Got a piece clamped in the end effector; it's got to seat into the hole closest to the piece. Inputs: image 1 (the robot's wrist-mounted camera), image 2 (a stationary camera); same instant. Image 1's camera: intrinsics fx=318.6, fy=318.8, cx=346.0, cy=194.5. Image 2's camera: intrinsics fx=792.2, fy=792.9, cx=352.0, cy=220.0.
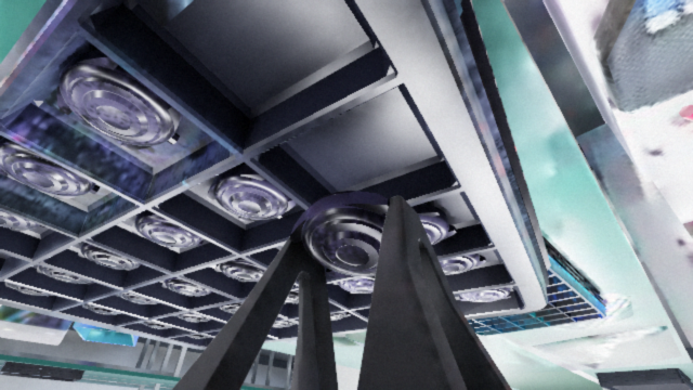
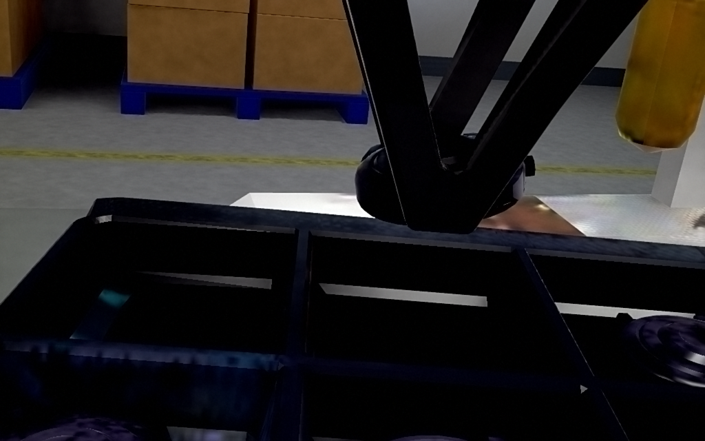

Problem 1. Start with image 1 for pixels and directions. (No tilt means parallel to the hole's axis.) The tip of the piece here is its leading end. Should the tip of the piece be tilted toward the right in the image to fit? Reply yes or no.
no
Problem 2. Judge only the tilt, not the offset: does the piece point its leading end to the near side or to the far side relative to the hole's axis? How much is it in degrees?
far side, 10.1°
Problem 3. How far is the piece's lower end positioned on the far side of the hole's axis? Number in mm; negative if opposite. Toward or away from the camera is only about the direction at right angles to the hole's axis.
+0.3
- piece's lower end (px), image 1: (357, 227)
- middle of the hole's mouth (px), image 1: (358, 173)
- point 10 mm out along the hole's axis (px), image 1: (358, 192)
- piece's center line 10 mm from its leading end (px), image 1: (353, 249)
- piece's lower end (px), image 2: (440, 196)
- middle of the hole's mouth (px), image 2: (425, 292)
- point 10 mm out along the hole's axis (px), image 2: (430, 256)
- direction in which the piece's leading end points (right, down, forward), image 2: [0.11, 0.92, 0.38]
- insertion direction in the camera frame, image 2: [-0.10, 0.92, 0.37]
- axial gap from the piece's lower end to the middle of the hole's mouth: 26.1 mm
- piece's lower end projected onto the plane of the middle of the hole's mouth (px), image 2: (425, 293)
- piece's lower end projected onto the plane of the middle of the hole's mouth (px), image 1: (358, 174)
